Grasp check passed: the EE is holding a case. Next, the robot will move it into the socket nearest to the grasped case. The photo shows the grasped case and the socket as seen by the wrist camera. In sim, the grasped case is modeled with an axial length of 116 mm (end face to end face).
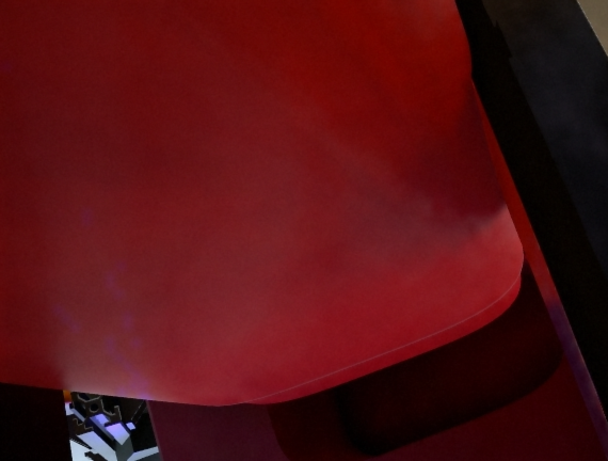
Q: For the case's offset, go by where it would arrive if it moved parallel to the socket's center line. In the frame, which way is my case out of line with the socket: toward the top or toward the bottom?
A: top

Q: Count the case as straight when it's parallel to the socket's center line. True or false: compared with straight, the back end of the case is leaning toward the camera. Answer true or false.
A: true

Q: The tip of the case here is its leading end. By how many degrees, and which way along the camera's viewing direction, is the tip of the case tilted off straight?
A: 6° away from the camera

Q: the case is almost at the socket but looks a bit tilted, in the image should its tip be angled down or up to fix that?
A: its tip should be angled up.

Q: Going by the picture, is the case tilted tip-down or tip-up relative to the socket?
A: tip-down

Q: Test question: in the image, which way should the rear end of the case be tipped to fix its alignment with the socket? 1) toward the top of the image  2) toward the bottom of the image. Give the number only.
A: 2

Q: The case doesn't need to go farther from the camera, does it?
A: No, it doesn't.

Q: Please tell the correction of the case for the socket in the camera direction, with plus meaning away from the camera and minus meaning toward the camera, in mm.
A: -4.6 mm

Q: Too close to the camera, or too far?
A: Too far.
